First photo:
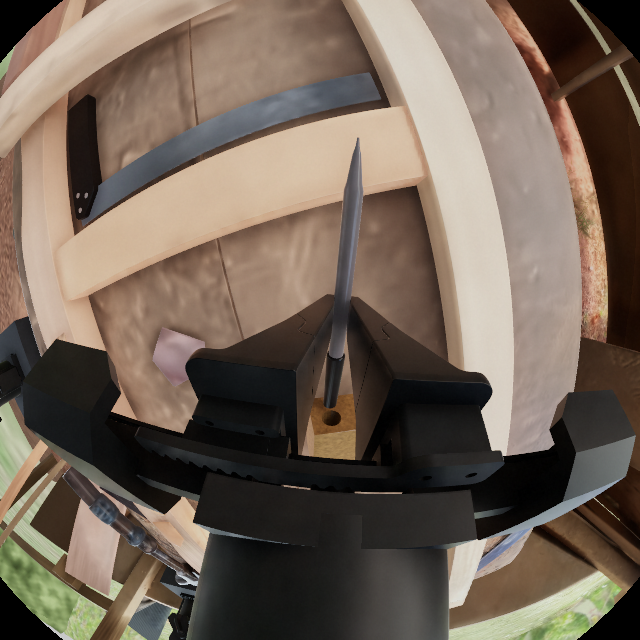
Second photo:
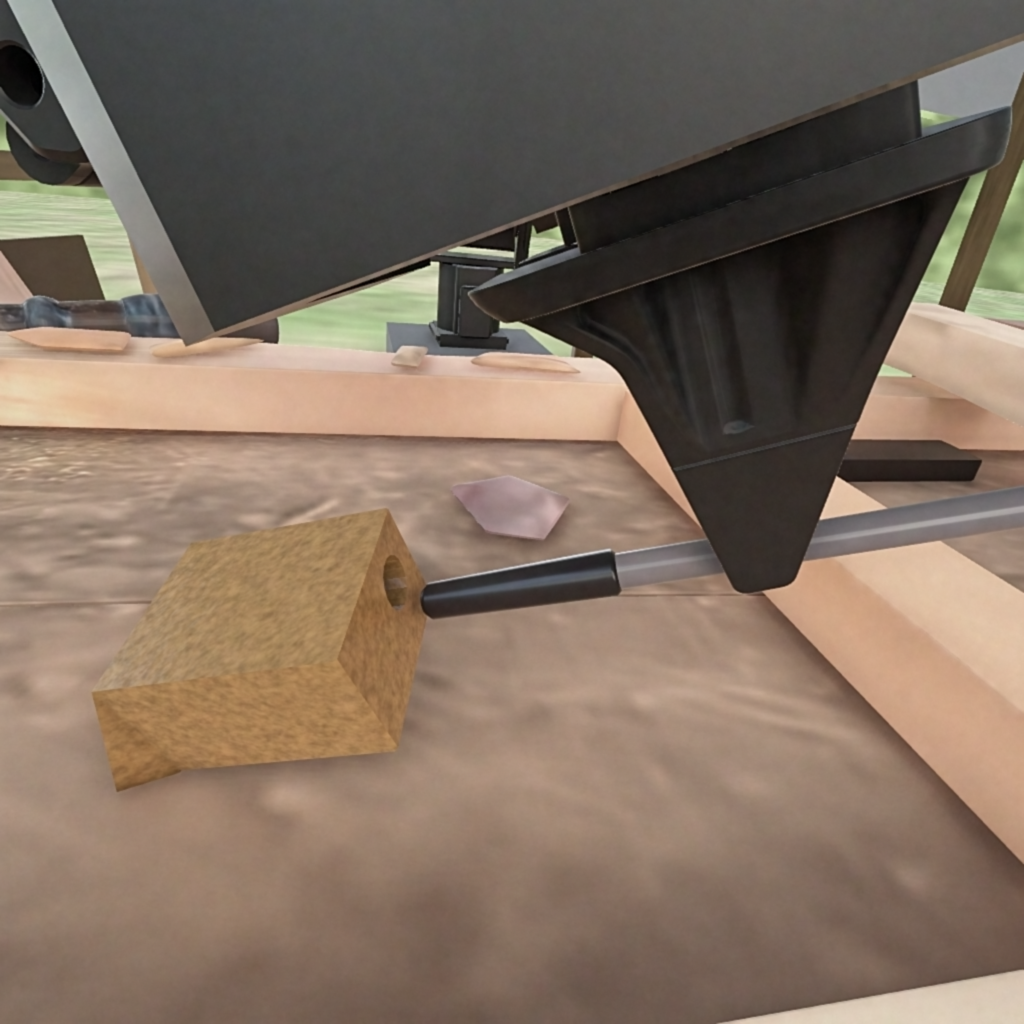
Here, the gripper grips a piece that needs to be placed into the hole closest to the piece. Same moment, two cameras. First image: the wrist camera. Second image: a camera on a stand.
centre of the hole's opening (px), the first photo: (331, 418)
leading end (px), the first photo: (329, 404)
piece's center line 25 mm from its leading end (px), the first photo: (333, 377)
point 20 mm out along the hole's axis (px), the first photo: (333, 397)
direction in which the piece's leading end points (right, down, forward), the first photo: [-0.05, 0.81, 0.58]
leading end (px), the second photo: (425, 602)
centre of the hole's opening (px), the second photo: (395, 582)
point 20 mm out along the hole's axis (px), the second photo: (482, 569)
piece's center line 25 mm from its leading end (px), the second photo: (533, 585)
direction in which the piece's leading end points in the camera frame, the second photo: [-0.95, 0.18, 0.24]
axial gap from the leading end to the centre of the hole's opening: 4.4 mm
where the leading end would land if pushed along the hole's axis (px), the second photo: (407, 604)
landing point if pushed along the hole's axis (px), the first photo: (329, 408)
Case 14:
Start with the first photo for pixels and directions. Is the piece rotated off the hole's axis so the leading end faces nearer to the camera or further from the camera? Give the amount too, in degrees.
2° further
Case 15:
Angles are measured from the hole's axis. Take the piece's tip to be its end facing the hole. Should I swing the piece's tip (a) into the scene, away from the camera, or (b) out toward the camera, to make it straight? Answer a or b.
b
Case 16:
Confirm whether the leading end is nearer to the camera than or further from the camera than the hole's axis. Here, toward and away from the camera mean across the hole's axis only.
further
